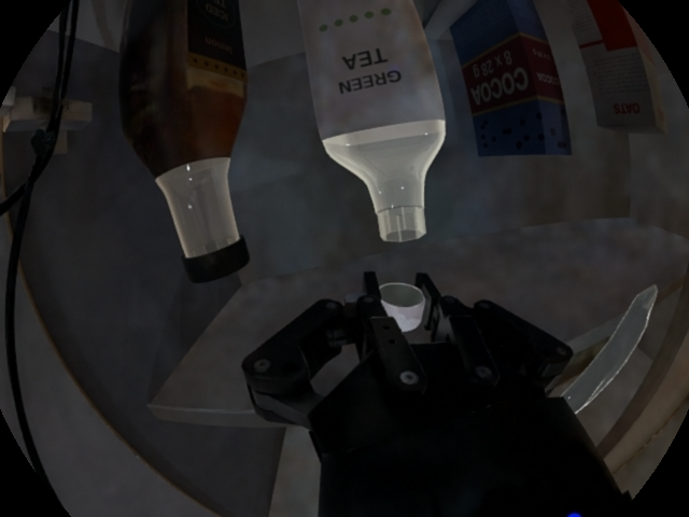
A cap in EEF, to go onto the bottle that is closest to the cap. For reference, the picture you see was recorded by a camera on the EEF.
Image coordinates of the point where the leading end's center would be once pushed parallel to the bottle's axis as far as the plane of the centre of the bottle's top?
(394, 235)
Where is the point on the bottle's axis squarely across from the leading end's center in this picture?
(408, 293)
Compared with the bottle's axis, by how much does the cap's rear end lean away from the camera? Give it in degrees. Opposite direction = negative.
1.3
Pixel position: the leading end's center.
(400, 294)
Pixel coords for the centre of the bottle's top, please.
(403, 234)
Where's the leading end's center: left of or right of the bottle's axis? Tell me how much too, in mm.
4.8 mm left
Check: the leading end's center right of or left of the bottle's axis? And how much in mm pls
4.8 mm left
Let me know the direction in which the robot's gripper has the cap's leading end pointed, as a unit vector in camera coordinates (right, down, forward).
[0.03, -0.93, -0.38]
